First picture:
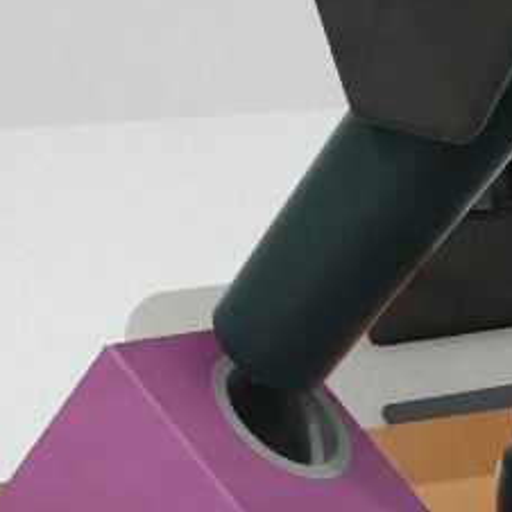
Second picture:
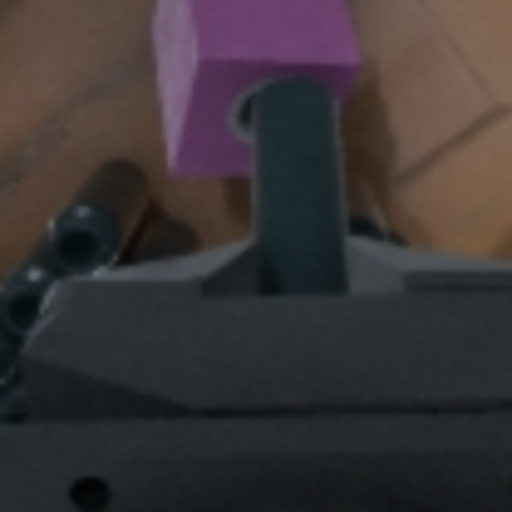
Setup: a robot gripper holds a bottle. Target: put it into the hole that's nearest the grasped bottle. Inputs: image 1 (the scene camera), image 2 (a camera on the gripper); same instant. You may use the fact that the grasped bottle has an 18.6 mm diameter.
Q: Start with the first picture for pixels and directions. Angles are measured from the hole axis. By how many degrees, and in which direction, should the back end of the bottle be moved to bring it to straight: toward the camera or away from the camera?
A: 8°, away from the camera

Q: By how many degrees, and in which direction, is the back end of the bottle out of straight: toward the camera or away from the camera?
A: 8°, toward the camera

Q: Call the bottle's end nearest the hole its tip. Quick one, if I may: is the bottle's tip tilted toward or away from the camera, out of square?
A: Away

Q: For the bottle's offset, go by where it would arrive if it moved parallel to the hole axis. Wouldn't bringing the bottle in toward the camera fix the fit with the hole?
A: Yes

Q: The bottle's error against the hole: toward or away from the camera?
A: Away

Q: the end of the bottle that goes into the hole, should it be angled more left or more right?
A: left

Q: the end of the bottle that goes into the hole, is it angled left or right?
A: right

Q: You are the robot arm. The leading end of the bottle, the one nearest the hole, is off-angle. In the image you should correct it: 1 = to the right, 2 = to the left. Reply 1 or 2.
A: 2

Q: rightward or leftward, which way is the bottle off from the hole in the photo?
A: leftward

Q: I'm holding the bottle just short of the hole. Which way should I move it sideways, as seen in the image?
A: Right.

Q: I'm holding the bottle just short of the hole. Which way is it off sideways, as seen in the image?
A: Left.
